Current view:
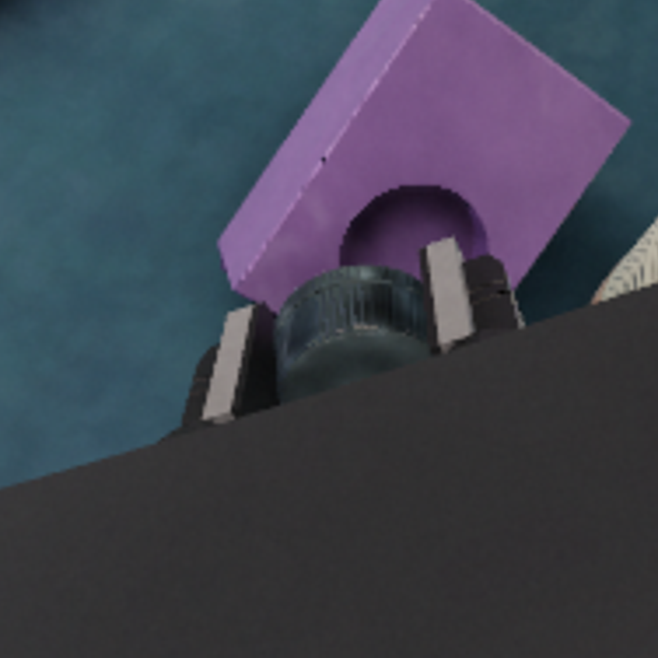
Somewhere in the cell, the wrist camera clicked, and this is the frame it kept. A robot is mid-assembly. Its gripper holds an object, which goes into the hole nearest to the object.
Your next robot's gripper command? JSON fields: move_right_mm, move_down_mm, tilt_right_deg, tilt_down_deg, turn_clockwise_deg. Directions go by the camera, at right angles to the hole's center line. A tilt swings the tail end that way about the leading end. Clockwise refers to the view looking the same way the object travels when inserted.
{"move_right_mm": 17.1, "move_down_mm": -3.8, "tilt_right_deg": 7, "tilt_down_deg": -21, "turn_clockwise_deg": 0}
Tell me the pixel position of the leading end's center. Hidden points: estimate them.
(360, 328)
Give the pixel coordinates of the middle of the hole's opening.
(414, 259)
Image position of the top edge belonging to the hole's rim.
(416, 183)
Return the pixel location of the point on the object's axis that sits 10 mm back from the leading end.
(364, 368)
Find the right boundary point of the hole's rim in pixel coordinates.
(488, 254)
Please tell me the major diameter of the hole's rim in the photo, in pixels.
155 px
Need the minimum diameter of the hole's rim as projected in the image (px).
141 px
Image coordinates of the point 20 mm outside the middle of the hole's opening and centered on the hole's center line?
(442, 292)
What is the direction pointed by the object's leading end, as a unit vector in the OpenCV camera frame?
[-0.05, -0.64, 0.77]
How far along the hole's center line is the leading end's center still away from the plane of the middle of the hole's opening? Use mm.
25.5 mm
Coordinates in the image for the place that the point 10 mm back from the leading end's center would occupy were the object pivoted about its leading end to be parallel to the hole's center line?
(372, 350)
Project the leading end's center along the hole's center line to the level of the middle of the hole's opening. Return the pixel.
(333, 281)
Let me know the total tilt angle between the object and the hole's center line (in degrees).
22°
